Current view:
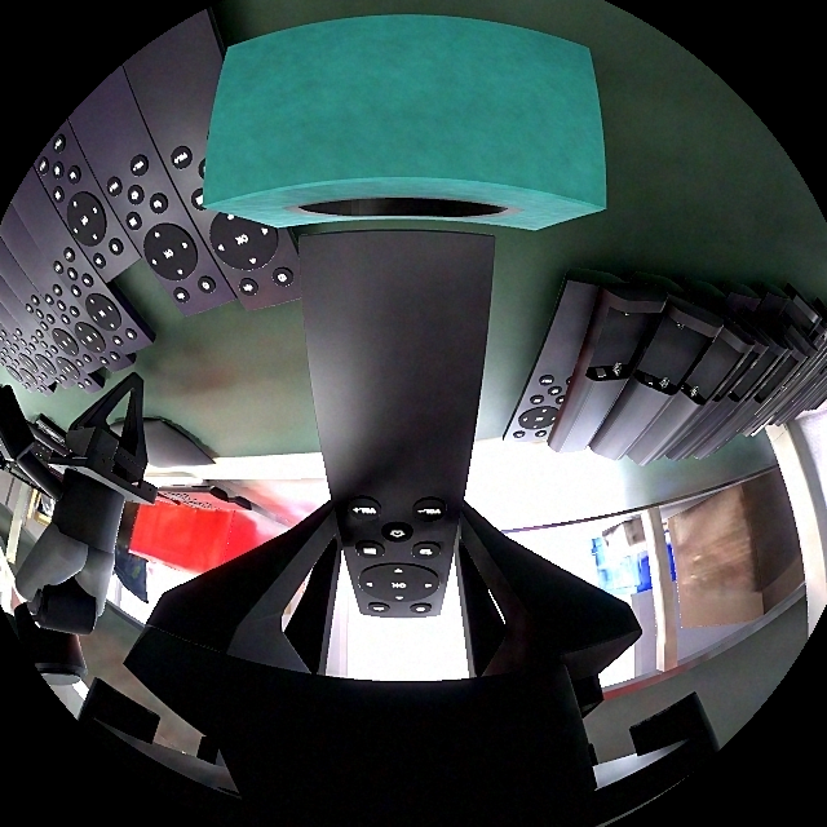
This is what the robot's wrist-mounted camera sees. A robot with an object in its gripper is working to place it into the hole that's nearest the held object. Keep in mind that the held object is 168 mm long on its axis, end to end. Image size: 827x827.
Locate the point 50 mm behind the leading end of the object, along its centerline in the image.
(396, 419)
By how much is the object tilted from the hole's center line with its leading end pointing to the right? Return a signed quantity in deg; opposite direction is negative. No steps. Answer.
-0.3
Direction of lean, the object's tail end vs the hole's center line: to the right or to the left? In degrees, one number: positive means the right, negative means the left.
0.3
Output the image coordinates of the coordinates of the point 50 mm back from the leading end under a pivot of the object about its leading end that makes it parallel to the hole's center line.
(395, 428)
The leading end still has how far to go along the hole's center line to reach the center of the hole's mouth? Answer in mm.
6.3 mm
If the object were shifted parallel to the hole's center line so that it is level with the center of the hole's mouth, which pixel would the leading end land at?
(397, 205)
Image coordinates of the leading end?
(397, 230)
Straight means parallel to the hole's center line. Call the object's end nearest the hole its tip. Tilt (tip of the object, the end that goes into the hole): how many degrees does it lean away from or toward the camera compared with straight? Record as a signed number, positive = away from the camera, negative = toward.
-5.4°
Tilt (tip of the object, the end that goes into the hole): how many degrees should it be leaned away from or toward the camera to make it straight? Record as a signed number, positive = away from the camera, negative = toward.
5.4°
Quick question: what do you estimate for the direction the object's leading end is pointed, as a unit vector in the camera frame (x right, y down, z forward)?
[0.02, -0.87, -0.50]
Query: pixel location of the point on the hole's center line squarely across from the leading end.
(402, 232)
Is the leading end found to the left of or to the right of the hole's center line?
Left
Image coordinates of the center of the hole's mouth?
(402, 207)
